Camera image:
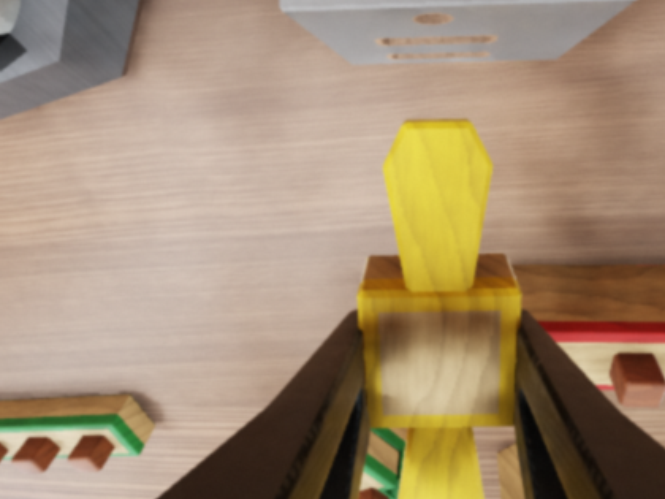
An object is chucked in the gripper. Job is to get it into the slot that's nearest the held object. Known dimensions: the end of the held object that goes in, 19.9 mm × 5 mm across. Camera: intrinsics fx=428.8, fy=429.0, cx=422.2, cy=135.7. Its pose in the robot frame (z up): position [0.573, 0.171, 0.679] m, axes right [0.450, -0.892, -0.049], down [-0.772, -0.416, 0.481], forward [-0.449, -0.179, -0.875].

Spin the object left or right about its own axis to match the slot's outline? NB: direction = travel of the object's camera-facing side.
Left
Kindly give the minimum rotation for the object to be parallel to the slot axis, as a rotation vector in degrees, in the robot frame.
[-6, 11, 1]
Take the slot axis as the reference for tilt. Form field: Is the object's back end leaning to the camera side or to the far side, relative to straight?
The back end leans 13° to the far side.
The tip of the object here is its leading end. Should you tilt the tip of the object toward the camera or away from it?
away
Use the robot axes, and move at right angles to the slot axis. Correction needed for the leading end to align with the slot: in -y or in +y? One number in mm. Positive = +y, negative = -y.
-1.0
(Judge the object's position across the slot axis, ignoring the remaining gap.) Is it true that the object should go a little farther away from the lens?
Yes
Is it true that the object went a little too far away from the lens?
No
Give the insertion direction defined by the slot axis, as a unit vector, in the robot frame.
[0.76, 0.43, -0.49]
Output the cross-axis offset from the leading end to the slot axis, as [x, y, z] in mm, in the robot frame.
[-2.0, -1.0, -4.0]
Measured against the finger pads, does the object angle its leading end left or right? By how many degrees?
Left, 1 degree
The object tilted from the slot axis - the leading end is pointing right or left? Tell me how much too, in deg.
0 degrees
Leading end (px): x=437, y=120
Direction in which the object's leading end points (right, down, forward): [-0.02, -0.98, -0.21]
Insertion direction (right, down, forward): [-0.01, -1.00, 0.01]
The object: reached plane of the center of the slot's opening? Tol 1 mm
No
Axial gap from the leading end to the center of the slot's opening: 15.4 mm
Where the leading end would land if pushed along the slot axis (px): x=435, y=34
